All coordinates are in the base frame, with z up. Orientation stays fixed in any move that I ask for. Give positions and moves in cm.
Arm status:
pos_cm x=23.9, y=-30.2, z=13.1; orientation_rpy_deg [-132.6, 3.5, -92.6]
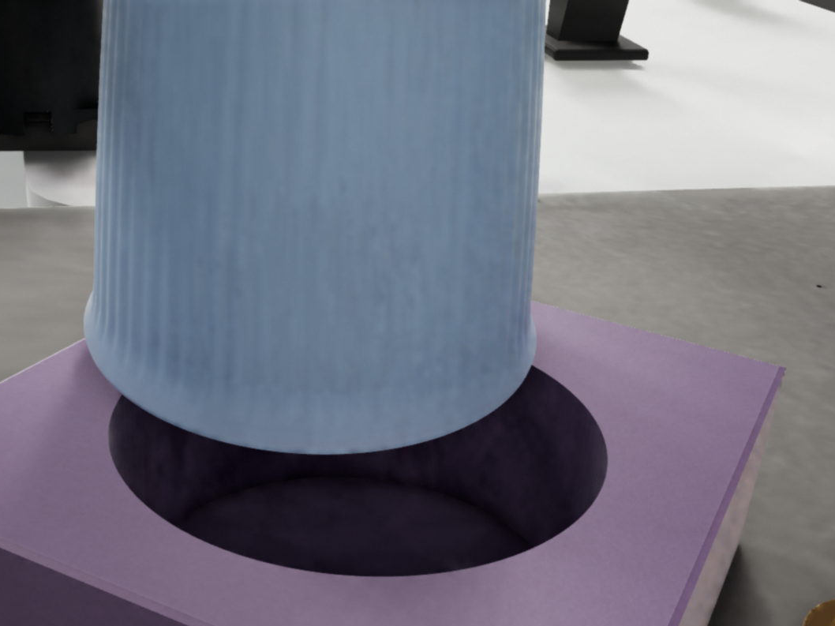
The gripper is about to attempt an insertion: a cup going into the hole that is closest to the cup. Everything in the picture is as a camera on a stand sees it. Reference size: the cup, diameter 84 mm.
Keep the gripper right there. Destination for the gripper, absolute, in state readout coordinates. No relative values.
x=23.9, y=-30.2, z=13.1
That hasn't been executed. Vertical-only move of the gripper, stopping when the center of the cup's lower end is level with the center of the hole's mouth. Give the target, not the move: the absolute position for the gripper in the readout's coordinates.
x=23.9, y=-30.2, z=12.3
